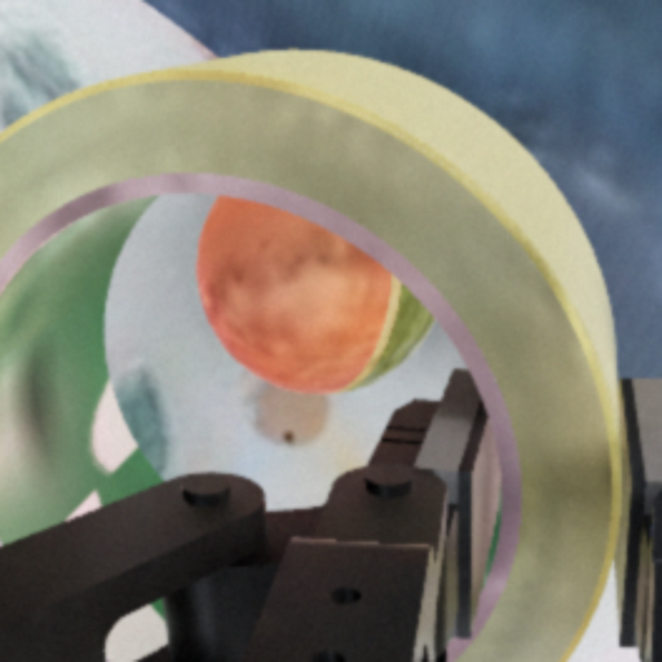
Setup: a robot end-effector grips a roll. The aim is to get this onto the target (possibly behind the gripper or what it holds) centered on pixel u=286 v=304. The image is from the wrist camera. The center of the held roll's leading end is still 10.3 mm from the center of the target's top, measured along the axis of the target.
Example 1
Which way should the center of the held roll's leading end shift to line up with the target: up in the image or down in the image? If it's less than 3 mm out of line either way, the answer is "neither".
up
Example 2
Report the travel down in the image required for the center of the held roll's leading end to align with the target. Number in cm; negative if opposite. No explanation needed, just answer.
-0.68
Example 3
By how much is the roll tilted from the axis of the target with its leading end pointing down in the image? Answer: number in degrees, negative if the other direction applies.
+1
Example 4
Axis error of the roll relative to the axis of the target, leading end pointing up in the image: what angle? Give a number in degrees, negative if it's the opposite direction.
-1
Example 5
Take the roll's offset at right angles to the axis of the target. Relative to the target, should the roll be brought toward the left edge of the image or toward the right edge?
It should be brought toward the left edge.
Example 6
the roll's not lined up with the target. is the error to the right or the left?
to the right
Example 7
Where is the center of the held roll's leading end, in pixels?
(305, 362)
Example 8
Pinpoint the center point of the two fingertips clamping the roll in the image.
(557, 458)
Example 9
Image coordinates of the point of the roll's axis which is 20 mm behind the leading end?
(272, 404)
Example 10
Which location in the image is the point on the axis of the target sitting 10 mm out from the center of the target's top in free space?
(269, 322)
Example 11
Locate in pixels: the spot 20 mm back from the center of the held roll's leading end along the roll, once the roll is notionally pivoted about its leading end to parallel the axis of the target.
(271, 407)
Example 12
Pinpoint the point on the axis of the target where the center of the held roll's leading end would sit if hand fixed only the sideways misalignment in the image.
(269, 323)
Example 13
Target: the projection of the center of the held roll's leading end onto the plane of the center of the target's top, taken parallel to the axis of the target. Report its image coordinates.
(320, 342)
